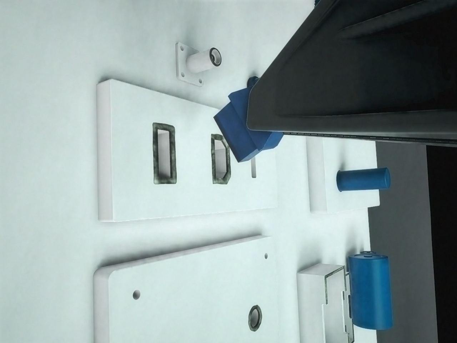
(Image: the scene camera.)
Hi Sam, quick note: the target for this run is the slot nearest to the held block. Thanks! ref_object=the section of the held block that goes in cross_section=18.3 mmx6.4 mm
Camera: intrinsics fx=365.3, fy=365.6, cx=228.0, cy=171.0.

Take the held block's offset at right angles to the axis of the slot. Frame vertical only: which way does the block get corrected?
Toward the bottom
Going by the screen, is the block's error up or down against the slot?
The error is up on the screen.
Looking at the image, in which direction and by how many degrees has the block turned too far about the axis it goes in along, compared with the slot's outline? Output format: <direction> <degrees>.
counterclockwise 10
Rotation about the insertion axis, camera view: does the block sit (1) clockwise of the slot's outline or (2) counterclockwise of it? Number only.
2
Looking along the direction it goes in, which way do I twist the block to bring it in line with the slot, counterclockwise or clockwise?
Twist it 10° clockwise.
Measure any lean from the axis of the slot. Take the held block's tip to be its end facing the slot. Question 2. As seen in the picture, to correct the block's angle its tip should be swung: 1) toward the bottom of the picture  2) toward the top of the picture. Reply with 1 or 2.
2
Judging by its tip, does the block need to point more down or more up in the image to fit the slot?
up
